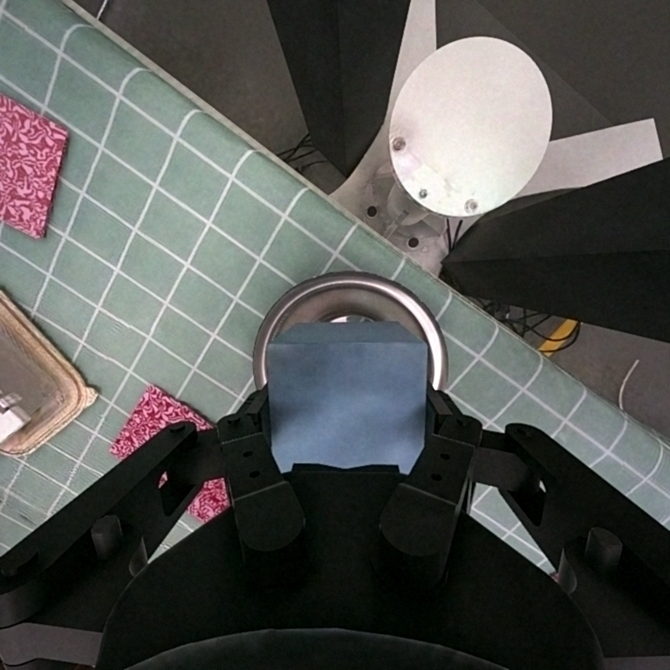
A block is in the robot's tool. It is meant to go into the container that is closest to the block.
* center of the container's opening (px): [348, 371]
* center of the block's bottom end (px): [347, 374]
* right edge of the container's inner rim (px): [446, 375]
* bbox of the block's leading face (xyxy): [294, 320, 400, 423]
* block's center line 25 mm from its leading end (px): [347, 387]
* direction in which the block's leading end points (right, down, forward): [0.05, -0.18, 0.98]
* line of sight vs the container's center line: 20 degrees
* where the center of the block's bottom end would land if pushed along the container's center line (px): [347, 371]
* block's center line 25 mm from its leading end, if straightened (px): [347, 389]
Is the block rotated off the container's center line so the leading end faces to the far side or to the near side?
far side
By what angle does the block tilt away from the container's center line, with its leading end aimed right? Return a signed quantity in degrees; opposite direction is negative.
-1
